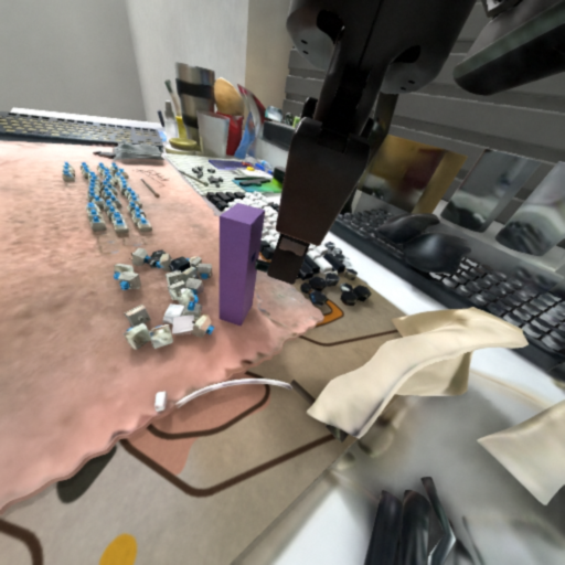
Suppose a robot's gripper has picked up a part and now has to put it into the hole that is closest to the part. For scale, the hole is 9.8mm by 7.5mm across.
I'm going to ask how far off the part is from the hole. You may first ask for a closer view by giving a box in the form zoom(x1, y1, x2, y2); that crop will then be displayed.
zoom(190, 200, 310, 320)
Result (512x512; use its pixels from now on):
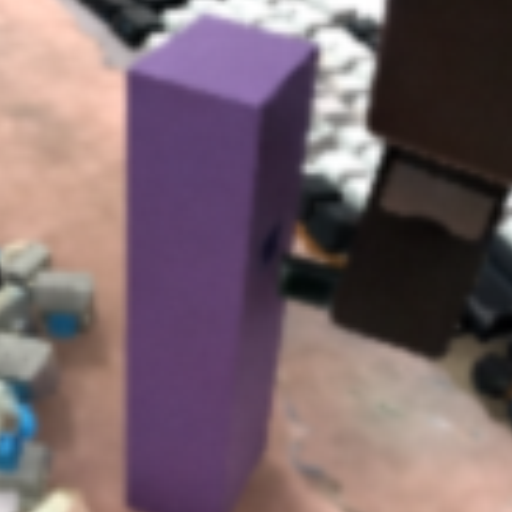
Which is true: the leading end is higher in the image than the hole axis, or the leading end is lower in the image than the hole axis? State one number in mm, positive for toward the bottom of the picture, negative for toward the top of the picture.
4
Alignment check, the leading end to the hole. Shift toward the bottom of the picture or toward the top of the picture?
up
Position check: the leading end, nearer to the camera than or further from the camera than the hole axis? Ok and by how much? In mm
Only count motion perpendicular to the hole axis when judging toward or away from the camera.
Hard to tell from this view: probably between 8 mm nearer and 8 mm further. I'd look again from closer, or from another side.
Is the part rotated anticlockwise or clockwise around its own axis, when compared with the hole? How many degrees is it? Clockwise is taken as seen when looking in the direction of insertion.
Hard to tell from this view: somewhere between 45 deg clockwise and 2 deg anticlockwise. I'd look again from closer, or from another side.
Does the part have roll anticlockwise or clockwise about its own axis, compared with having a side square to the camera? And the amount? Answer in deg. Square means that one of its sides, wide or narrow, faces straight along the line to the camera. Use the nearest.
Unclear from this view: somewhere between 5 deg anticlockwise and 53 deg anticlockwise. A closer look or another angle would help.
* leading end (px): (276, 269)
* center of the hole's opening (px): (270, 246)
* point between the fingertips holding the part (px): (394, 320)
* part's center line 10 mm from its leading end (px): (327, 286)
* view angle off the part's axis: 80 deg
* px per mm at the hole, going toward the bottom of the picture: 5.5
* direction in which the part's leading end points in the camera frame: [-0.95, -0.31, 0.03]
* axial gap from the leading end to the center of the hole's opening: 2 mm
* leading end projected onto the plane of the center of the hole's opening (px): (268, 267)
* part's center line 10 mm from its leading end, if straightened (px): (327, 284)
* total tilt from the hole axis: 3 deg
